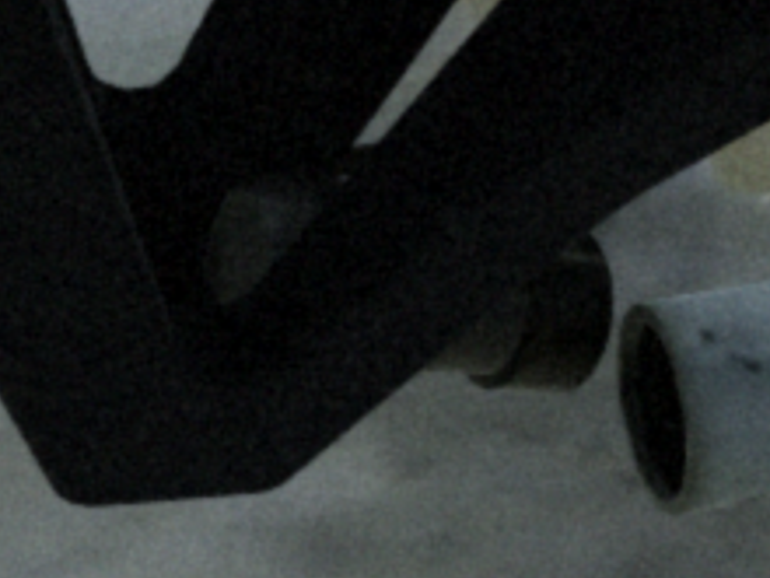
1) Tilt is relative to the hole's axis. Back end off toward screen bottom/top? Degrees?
Toward screen top, 12°

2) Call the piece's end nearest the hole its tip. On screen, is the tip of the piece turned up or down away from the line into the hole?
down

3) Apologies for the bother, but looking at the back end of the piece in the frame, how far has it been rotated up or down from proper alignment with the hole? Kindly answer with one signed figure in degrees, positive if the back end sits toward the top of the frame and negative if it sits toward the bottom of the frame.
+12°

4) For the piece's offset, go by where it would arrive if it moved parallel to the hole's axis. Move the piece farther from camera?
No

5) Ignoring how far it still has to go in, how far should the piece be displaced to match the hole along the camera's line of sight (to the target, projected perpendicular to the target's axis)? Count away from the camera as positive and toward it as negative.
-6 mm

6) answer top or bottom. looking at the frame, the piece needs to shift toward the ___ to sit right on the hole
bottom

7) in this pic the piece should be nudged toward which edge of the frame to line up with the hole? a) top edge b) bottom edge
b

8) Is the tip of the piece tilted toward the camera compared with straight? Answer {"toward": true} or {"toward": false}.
{"toward": false}

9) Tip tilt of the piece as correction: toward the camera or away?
As correction, the tip should be tilted 18° toward the camera.
